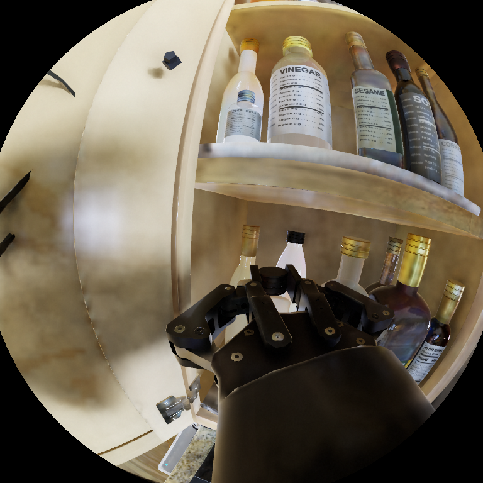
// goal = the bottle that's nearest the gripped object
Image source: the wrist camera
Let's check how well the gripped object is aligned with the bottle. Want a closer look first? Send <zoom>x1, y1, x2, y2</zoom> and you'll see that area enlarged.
<zoom>230, 250, 330, 350</zoom>
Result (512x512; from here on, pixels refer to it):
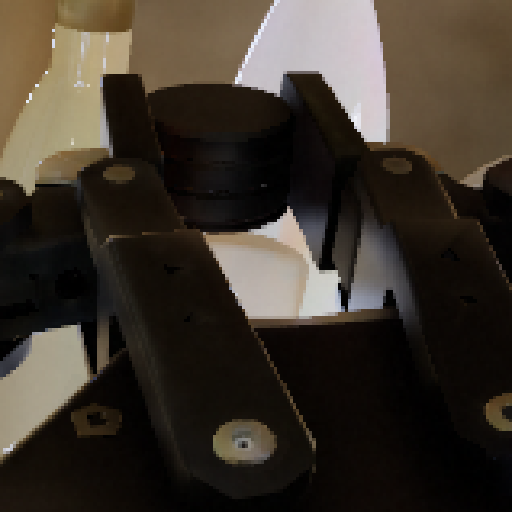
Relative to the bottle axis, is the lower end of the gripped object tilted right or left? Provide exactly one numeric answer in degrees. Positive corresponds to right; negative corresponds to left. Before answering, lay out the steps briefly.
Lower end at x=211, y=199
10 mm back along its center line: x=214, y=150
If it were straight, that would be at x=219, y=151
The difference has a component of 4.9 px left
At about 5.34 px/mm, that's 4.9 / 5.34 = 0.9 mm
Its back end leans asin(0.9 / 10) = 5° that way, so its lower end points right
Final answer: 5
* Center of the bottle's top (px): x=246, y=261
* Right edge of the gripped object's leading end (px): x=289, y=204
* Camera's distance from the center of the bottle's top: 18.1 cm
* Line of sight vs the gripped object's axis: 65°
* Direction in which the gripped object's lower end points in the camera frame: [0.00, 0.98, 0.18]
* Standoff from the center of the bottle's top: 12.3 mm
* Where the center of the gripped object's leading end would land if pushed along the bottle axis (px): x=201, y=254
